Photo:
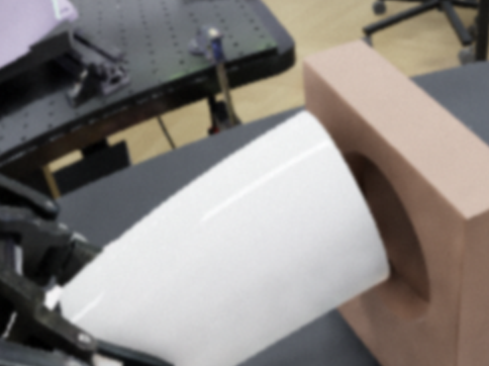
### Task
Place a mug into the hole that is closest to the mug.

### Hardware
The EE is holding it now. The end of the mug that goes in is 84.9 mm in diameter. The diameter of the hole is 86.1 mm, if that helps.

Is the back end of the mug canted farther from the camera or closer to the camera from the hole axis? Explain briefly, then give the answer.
If it were straight, the mug would be seen about 71° from end-on
It's seen about 81° from end-on
Its back end leans 81 - 71 = 10° farther from the camera, so its leading end points closer to the camera
Answer: farther
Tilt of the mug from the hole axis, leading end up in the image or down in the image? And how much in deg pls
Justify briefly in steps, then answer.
Leading end at x=344, y=195
50 mm back along its center line: x=246, y=254
If it were straight, that would be at x=243, y=243
The difference has a component of 10.2 px down in the image
At about 2.31 px/mm, that's 10.2 / 2.31 = 4.4 mm
Its back end leans asin(4.4 / 50) = 5° that way, so its leading end points up in the image
Answer: 5° up
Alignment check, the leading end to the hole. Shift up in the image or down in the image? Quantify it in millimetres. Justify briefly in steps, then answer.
Leading end at x=344, y=195, hole at x=378, y=239
Gap along the axis ≈ 8.4 mm
Pushed straight in, it lands at x=360, y=188
Its miss has a component of 54.0 px up in the image
Scale that way ≈ 2.17 px/mm
Offset = 54.0 / 2.17 = 24.9 mm
Answer: 24.9 mm down
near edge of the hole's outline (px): x=413, y=227
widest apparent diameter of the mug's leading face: 186 px
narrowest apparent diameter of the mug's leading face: 31 px
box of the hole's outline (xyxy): [335, 150, 430, 323]
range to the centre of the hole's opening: 31.4 cm
